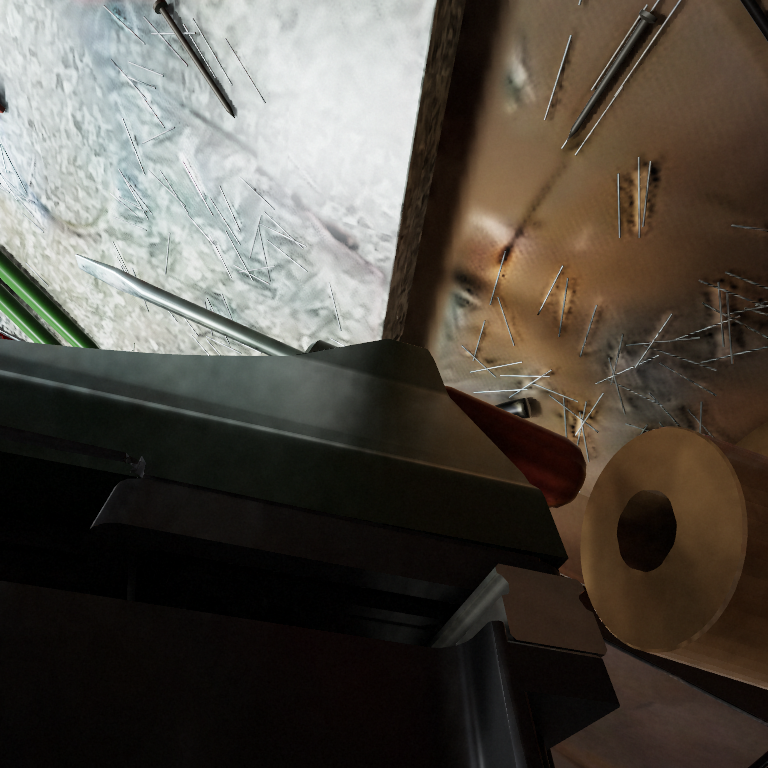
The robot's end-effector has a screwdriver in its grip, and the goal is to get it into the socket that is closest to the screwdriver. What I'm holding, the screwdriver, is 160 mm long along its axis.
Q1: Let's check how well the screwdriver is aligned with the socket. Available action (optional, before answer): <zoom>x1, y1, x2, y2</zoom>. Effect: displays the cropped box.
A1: <zoom>440, 360, 730, 650</zoom>
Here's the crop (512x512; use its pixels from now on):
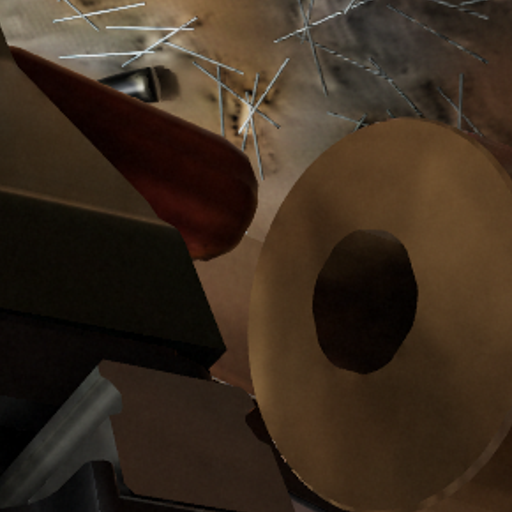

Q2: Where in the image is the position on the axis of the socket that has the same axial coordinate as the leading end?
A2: [254, 263]

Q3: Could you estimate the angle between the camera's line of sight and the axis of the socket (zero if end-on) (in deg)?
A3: 53

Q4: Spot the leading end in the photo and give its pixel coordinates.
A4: [242, 217]

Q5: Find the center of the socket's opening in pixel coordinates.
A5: [360, 298]

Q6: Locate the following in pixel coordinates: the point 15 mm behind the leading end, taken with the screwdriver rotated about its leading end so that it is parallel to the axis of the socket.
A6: [154, 187]

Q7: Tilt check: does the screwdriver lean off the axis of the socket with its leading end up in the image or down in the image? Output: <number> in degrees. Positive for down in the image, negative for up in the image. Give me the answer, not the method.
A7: +6

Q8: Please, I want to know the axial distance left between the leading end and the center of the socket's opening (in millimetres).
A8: 17.5

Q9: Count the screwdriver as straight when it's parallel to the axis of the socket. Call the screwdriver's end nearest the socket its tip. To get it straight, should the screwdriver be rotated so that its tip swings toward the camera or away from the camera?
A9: Away from the camera

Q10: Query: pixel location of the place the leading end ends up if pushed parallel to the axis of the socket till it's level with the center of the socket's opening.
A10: [343, 251]

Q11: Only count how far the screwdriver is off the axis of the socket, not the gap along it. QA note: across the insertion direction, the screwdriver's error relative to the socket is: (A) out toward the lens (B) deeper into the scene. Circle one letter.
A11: B

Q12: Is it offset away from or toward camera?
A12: Away

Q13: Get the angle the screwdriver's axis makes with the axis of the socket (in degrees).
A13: 10
